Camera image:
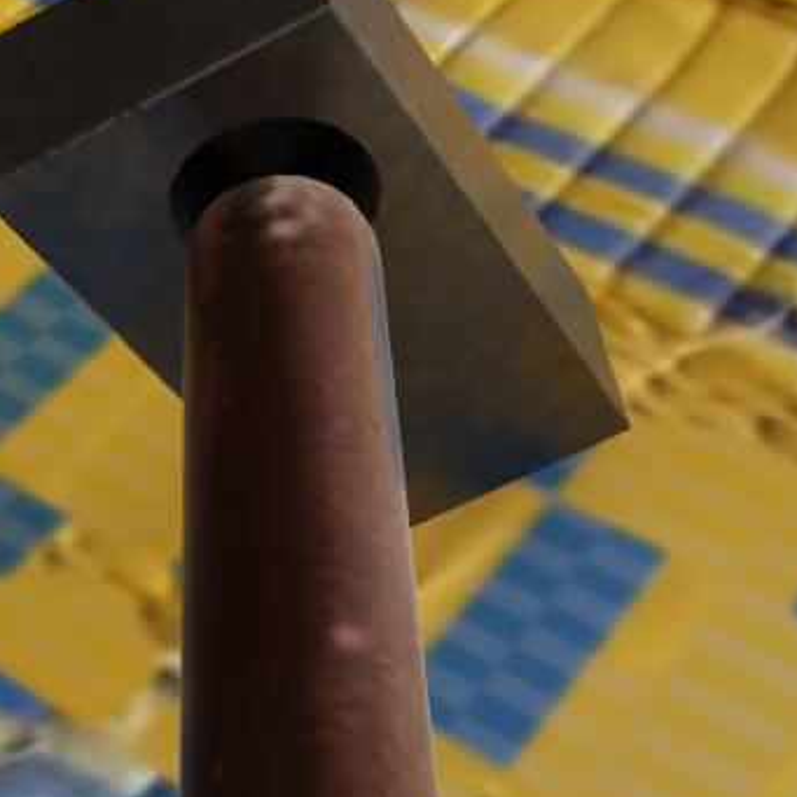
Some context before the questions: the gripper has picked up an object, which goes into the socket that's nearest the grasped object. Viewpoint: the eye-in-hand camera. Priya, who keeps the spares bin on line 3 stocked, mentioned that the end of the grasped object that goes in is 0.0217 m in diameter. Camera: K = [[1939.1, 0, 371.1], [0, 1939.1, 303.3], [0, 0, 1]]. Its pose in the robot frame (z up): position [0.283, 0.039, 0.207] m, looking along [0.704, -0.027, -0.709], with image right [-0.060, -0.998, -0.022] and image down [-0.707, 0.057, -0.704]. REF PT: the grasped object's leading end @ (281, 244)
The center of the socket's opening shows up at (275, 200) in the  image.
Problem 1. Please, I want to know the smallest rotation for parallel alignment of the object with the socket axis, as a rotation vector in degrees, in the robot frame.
[0, -4, 4]

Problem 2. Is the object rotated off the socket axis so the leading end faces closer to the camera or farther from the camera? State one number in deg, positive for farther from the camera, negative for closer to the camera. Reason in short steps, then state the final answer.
If it were straight, the object would be seen about 43° from end-on
It's seen about 39° from end-on
Its back end leans 43 - 39 = 4° closer to the camera, so its leading end points farther from the camera
=> 4

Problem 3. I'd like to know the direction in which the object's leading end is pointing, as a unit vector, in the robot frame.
[1.00, 0.01, -0.07]

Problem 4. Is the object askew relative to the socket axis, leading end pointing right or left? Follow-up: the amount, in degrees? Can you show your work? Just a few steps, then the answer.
Leading end at (281, 244)
50 mm back along its center line: (298, 581)
If it were straight, that would be at (340, 599)
The difference has a component of 38.6 px left
At about 10.55 px/mm, that's 38.6 / 10.55 = 3.7 mm
Its back end leans asin(3.7 / 50) = 4° that way, so its leading end points right
=> Right, 4°

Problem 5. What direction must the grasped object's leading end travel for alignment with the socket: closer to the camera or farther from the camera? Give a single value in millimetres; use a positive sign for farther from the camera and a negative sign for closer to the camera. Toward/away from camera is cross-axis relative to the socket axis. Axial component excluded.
4.7

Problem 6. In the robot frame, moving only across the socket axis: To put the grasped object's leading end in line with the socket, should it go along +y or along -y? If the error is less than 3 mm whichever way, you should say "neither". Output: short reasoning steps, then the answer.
Move right ≈ 0.1 mm, along [0.09, -0.99, 0.07]
Move farther from the camera ≈ 4.7 mm, along [0.01, -0.07, -1.00]
y: 0.1 × -0.99 + 4.7 × -0.07 = -0.4 mm
=> neither
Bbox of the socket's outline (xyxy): [168, 117, 380, 277]
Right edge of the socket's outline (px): (381, 183)
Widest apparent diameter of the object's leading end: 185 px
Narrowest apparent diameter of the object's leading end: 142 px
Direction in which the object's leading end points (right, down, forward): [-0.07, -0.66, 0.75]
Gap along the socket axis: 12.8 mm
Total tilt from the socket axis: 6°
